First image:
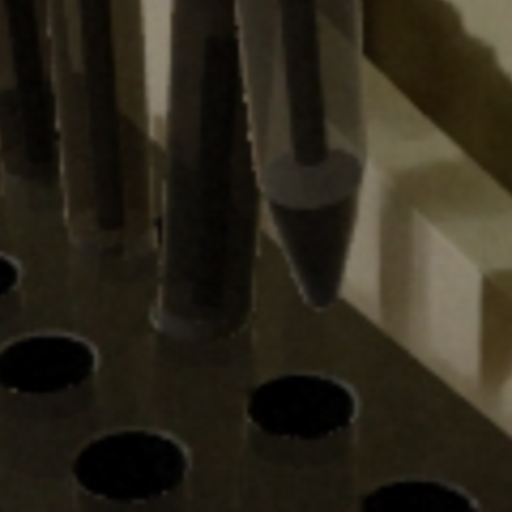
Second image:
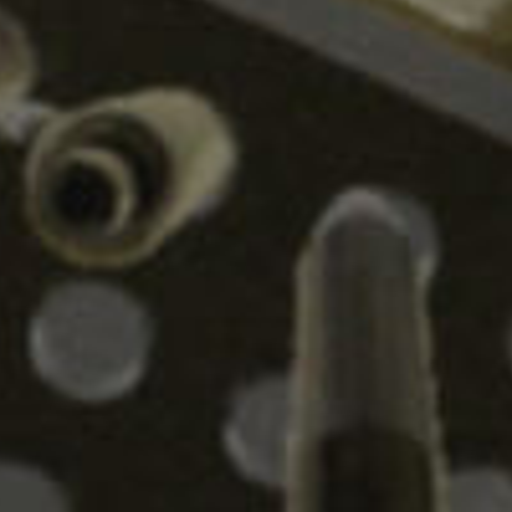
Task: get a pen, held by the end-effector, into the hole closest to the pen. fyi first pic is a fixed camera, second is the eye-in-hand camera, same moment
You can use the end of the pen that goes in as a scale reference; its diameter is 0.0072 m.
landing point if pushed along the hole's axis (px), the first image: (318, 371)
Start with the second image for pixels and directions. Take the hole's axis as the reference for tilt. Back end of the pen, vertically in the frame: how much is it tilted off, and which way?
11°, down
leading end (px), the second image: (358, 205)
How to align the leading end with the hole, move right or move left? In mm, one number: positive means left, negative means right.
-1.8
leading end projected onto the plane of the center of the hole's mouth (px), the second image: (356, 189)
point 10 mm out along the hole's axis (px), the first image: (304, 318)
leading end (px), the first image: (322, 301)
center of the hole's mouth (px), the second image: (374, 254)
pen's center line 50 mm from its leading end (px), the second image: (364, 460)
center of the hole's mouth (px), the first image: (300, 404)
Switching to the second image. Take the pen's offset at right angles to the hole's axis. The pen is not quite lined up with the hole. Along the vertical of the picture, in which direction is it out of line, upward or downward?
Upward
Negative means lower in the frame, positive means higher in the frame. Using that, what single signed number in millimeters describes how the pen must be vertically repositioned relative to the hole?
-6.0 mm
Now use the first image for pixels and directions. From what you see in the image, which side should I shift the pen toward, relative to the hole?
The left
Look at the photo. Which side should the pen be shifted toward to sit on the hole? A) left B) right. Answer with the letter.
A
